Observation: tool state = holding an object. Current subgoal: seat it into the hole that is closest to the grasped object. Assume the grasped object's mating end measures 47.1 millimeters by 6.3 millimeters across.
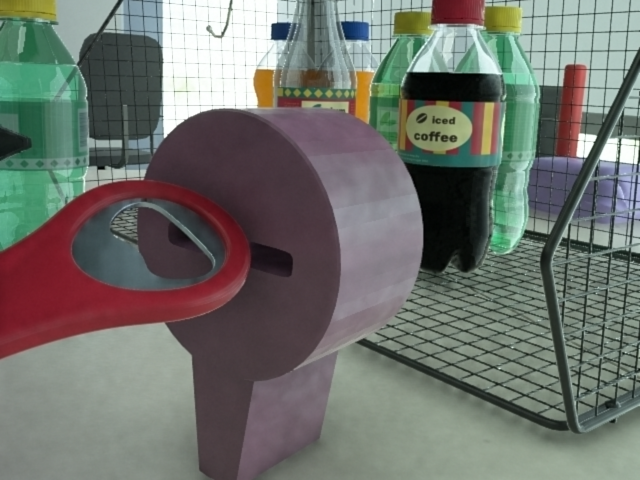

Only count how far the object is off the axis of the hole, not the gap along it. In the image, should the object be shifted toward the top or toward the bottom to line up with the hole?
Toward the bottom

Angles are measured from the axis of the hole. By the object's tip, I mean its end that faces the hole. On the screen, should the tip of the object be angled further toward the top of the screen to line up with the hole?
No

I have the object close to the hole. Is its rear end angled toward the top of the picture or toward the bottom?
Bottom

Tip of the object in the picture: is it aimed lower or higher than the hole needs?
higher

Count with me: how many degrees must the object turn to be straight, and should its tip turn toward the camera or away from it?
6 degrees, away from the camera.

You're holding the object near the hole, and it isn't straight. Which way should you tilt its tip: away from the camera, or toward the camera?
away

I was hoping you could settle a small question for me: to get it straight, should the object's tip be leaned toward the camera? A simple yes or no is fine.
No

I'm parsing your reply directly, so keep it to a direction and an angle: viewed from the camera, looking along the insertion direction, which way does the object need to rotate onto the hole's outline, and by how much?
counterclockwise 27°

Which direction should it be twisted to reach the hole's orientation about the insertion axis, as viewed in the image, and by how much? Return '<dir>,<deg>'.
counterclockwise,27

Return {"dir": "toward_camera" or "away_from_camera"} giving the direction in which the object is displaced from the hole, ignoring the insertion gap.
{"dir": "toward_camera"}

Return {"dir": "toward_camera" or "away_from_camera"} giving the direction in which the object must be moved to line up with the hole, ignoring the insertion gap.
{"dir": "away_from_camera"}

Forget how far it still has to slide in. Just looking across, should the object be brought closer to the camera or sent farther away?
farther away
